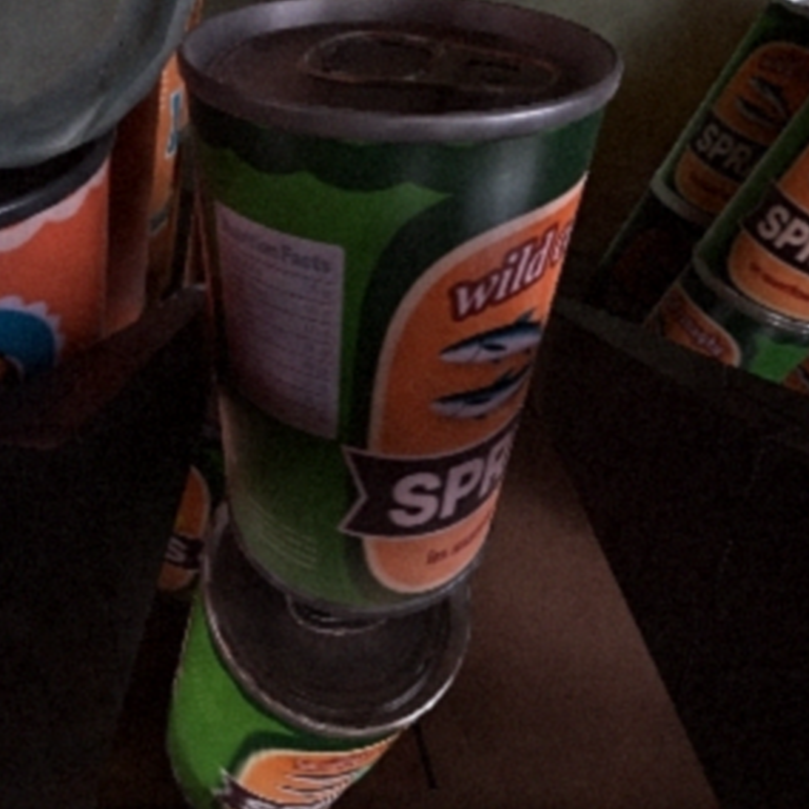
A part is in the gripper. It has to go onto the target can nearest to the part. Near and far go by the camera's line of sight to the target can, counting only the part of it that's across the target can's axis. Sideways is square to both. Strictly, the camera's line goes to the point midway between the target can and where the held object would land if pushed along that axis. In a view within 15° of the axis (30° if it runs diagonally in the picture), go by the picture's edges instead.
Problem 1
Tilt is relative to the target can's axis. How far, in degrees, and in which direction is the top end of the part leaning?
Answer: 13° to the left
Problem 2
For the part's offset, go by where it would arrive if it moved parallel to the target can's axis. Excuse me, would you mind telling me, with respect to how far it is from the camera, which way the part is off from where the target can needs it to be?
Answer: Too far from the camera
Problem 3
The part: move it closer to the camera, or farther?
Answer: Closer
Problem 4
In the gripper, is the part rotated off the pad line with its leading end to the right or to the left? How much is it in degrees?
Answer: 0°
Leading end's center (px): (357, 483)
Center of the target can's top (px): (339, 566)
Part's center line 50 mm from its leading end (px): (372, 286)
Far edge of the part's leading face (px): (401, 395)
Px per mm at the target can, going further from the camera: 4.8
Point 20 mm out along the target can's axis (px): (367, 512)
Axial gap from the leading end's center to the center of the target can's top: 9 mm
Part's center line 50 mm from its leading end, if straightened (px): (441, 306)
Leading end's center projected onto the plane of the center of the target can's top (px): (346, 506)
